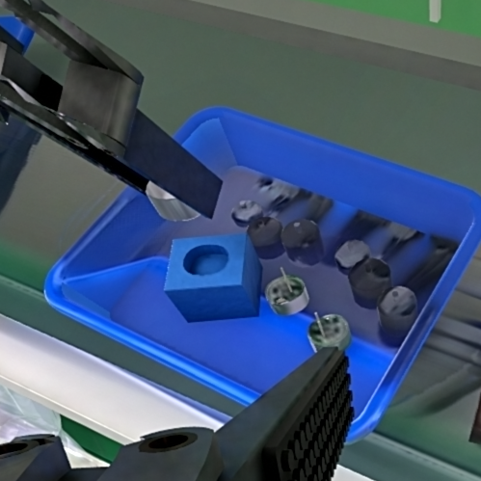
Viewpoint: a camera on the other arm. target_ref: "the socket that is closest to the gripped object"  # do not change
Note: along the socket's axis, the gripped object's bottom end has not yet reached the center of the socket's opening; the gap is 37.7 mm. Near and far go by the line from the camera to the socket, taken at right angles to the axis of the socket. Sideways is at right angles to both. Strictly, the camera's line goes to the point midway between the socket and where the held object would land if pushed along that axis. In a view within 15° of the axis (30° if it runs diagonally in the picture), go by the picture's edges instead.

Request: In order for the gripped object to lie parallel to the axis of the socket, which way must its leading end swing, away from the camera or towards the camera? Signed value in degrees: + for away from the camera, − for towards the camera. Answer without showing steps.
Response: 1
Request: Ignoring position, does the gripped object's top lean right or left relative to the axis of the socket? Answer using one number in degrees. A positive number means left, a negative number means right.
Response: 1
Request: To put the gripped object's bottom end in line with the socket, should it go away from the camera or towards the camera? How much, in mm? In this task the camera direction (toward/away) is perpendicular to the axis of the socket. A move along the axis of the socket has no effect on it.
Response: towards, 0.4 mm
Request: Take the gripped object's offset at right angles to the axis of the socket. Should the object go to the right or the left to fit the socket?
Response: It should go to the left.
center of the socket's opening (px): (205,259)
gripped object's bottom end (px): (183,206)
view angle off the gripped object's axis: 56°
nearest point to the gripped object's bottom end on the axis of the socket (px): (176,210)
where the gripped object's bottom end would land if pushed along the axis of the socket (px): (212,256)
